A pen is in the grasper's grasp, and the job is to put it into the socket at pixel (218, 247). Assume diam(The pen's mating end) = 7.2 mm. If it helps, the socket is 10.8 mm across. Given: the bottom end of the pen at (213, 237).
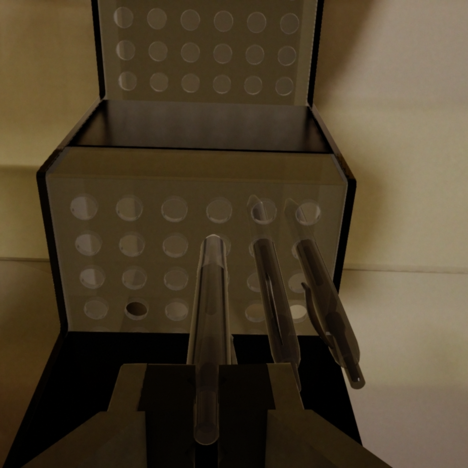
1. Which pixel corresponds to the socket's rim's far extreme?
(217, 257)
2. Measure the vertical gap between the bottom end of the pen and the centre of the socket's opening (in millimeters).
6
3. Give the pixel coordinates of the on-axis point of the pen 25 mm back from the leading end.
(213, 253)
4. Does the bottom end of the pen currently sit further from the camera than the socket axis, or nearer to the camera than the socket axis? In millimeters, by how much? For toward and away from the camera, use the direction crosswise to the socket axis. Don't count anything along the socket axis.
9 mm nearer
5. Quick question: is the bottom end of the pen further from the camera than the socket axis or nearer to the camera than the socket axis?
Nearer
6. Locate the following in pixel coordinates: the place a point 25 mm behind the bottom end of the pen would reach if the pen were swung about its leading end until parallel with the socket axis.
(212, 268)
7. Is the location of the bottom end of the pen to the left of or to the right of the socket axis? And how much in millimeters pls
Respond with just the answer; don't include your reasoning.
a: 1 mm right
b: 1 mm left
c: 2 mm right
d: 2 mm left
d
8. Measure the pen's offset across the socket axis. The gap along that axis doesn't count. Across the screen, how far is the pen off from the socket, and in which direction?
2 mm to the left
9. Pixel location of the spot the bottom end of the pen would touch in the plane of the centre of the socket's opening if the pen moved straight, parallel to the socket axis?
(213, 231)
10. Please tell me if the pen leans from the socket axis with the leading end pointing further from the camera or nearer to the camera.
Further
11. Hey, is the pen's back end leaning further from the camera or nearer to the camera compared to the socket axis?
Nearer
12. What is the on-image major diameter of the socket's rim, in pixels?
23
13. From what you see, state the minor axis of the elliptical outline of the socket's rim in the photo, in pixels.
20
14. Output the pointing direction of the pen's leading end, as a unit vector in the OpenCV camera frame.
[-0.03, -0.25, 0.97]
